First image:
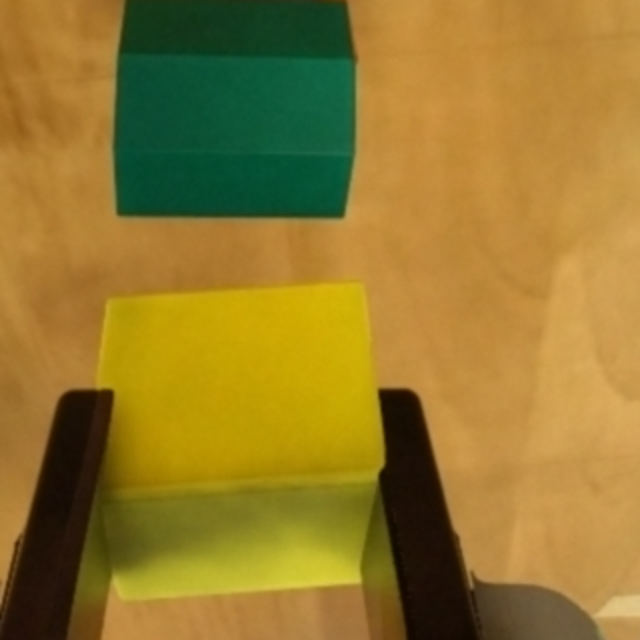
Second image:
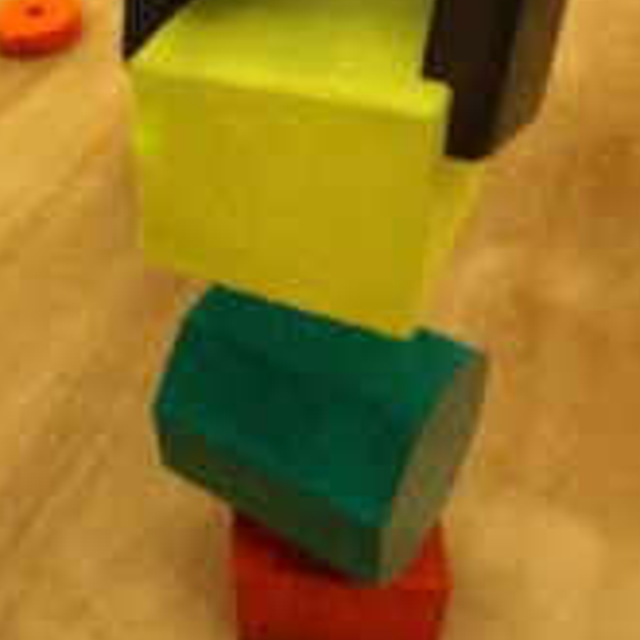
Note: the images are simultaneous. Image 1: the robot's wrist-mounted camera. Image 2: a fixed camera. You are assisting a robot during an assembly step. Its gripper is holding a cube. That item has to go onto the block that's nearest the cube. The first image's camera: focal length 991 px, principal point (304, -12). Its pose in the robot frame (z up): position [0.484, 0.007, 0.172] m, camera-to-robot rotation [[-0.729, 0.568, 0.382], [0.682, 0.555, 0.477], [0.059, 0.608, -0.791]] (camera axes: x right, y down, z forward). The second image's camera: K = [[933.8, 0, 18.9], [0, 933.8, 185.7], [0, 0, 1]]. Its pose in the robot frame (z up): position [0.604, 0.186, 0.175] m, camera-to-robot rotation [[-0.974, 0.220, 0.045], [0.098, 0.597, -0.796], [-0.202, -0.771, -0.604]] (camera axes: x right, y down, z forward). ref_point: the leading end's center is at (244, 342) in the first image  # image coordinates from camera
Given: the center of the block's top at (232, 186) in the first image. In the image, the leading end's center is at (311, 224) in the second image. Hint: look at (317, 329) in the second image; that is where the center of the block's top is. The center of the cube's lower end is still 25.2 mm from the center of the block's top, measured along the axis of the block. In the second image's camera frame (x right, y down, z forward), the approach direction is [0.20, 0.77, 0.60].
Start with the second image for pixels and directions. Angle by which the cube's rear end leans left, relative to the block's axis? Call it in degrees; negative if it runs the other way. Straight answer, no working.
0
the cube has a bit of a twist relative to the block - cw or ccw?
ccw
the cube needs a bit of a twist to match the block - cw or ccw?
cw
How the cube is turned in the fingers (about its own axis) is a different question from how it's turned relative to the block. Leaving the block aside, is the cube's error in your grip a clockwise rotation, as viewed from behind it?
No
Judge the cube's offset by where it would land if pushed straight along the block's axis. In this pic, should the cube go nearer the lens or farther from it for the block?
Farther
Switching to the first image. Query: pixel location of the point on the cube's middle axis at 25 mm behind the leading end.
(245, 524)
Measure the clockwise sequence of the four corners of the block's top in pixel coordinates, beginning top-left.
(111, 147), (356, 152), (344, 222), (113, 219)
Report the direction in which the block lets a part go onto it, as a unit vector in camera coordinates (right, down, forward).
[-0.06, -0.61, 0.79]
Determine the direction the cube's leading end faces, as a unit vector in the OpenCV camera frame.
[-0.05, -0.61, 0.79]
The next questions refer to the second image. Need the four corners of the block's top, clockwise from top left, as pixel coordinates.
(238, 252), (472, 344), (418, 427), (179, 316)
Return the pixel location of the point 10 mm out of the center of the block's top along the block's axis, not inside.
(317, 282)
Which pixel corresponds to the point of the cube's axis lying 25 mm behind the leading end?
(307, 59)
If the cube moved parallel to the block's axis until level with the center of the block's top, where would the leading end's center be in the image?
(313, 353)
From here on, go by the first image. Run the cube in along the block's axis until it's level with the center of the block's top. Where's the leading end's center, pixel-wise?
(242, 204)
